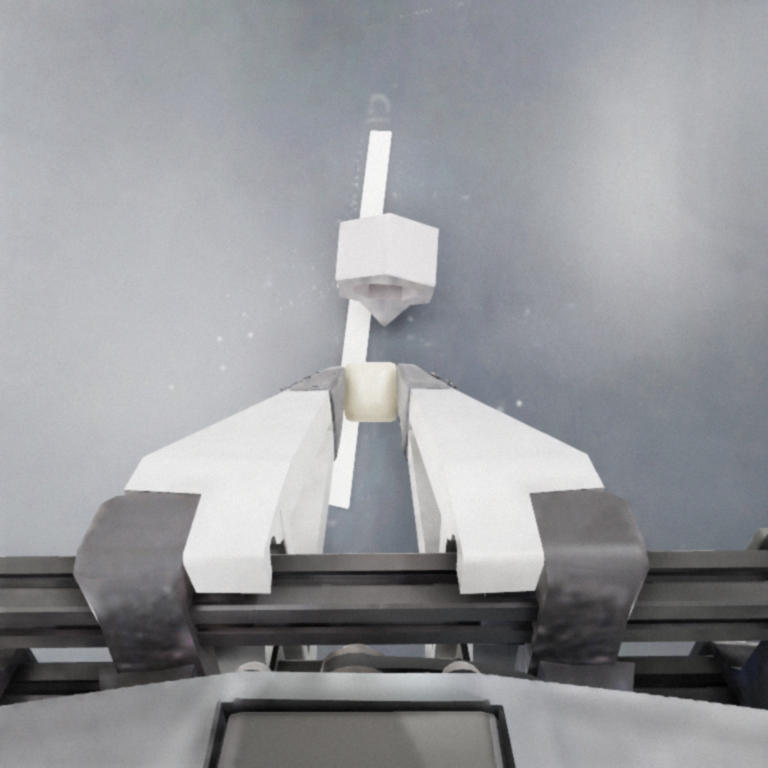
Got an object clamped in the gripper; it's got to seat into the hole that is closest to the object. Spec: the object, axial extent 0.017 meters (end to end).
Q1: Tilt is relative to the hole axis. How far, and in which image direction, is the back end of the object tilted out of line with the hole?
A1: 4° to the right
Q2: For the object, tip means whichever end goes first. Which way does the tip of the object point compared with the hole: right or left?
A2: Left
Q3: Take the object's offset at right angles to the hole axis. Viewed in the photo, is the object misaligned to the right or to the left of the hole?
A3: Left
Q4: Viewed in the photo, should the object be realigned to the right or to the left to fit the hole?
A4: Right
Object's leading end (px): [370, 363]
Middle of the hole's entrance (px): [385, 292]
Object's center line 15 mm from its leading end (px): [370, 413]
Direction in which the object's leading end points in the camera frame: [-0.01, -0.98, 0.20]
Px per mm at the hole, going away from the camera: 1.0
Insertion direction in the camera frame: [0.07, -0.99, 0.14]
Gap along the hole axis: 22.1 mm
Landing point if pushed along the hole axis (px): [376, 291]
